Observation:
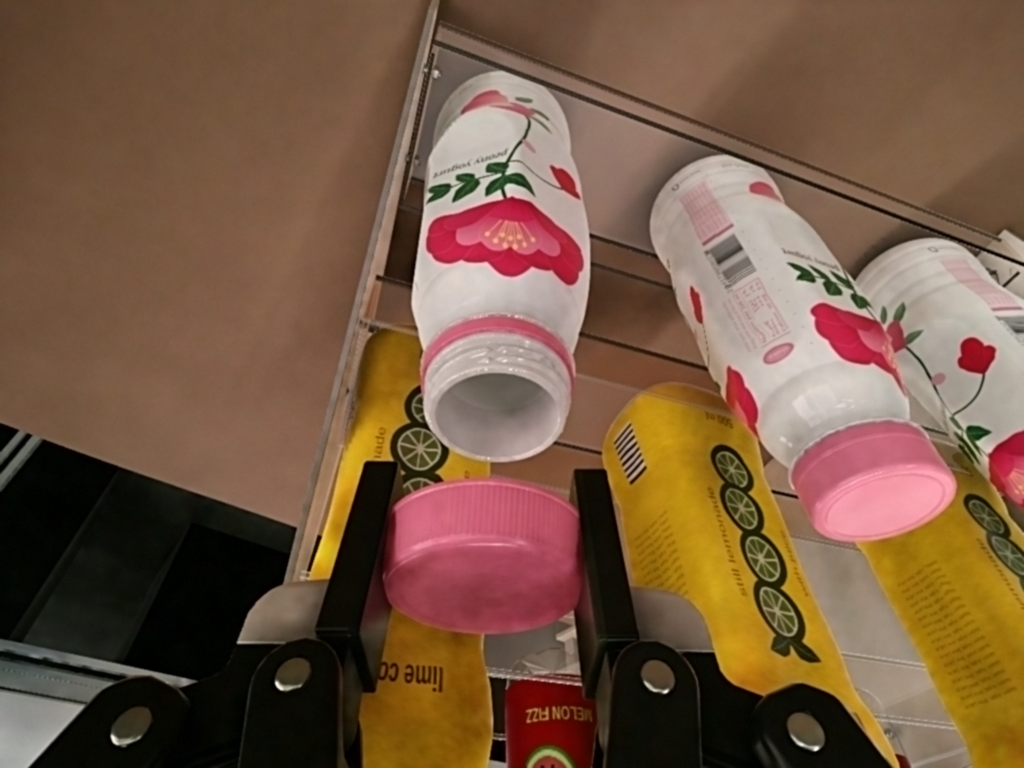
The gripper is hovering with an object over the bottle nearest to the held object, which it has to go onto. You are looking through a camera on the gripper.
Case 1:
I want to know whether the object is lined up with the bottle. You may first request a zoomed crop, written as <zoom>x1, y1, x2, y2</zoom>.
<zoom>250, 310, 590, 650</zoom>
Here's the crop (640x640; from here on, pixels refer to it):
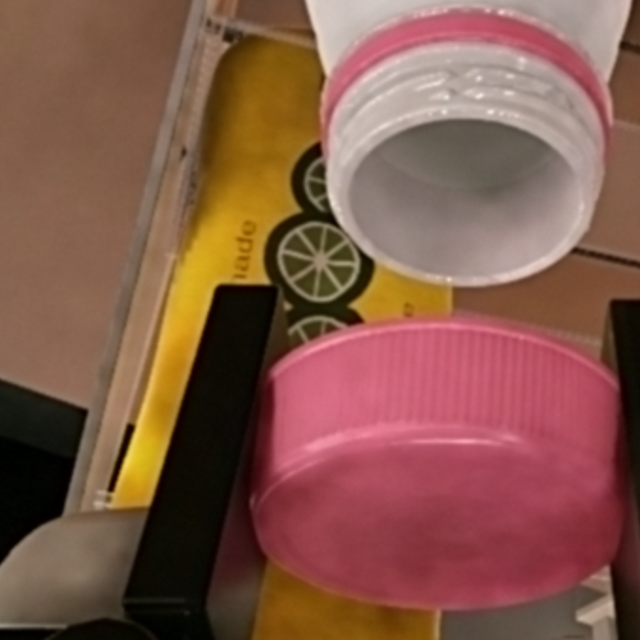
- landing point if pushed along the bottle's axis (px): [451, 201]

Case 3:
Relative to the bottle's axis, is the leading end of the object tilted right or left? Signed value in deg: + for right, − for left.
0
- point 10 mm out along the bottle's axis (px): [464, 263]
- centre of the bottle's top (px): [465, 205]
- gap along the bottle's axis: 34 mm

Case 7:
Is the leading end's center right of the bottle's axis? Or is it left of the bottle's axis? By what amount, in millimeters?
2 mm left

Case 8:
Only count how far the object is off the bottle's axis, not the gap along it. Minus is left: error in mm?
-2 mm
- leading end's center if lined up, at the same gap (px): [461, 431]
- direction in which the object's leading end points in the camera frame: [0.00, -0.70, 0.72]
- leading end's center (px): [444, 428]
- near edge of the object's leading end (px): [445, 314]
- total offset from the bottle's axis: 2 mm
